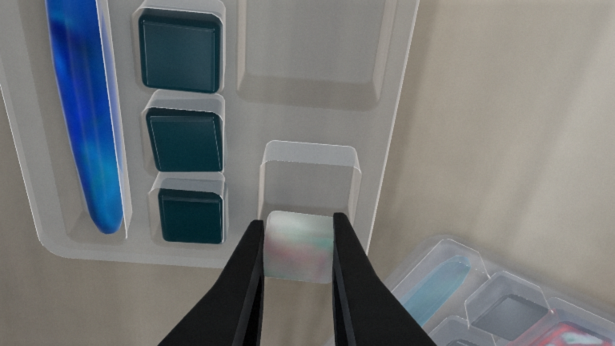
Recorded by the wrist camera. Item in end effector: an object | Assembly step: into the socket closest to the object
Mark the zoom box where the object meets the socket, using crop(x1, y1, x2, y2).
crop(220, 140, 400, 320)
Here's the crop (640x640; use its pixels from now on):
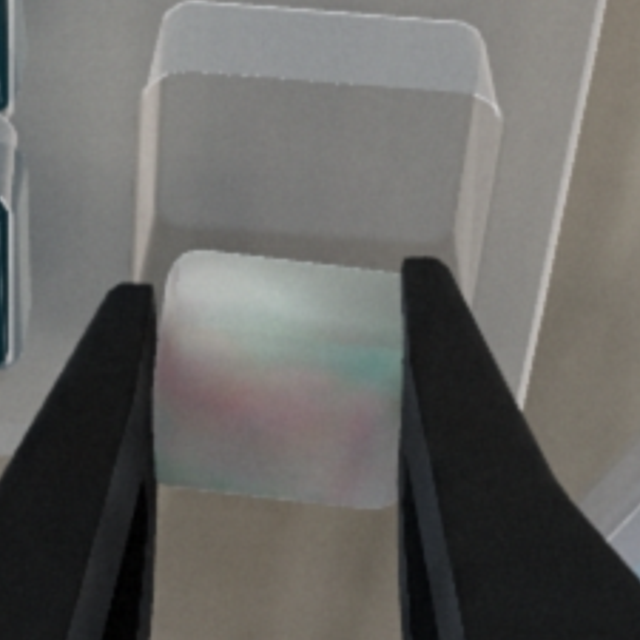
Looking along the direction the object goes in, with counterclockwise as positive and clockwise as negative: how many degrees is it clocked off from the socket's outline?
-4°
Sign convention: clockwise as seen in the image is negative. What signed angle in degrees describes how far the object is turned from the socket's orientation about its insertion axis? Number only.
-4
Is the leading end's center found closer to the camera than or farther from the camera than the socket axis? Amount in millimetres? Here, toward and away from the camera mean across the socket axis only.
farther, 3.7 mm
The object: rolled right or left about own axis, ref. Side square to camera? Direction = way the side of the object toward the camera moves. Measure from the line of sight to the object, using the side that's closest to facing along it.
right
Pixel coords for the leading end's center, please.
[289, 337]
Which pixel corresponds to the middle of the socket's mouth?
[311, 216]
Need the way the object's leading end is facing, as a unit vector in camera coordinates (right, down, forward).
[0.01, -0.61, 0.79]
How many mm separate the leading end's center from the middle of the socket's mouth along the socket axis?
10.7 mm
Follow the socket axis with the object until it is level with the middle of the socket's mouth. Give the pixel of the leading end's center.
[292, 249]
